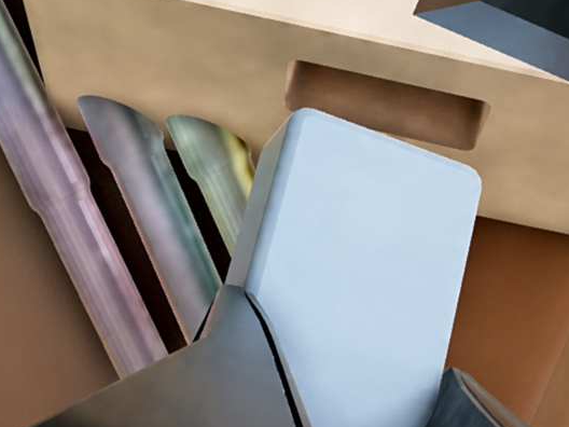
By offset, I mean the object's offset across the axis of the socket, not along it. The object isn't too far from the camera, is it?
No, it isn't.
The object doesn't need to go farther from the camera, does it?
Yes, it does.
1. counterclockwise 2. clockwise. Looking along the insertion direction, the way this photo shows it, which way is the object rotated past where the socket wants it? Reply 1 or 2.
2
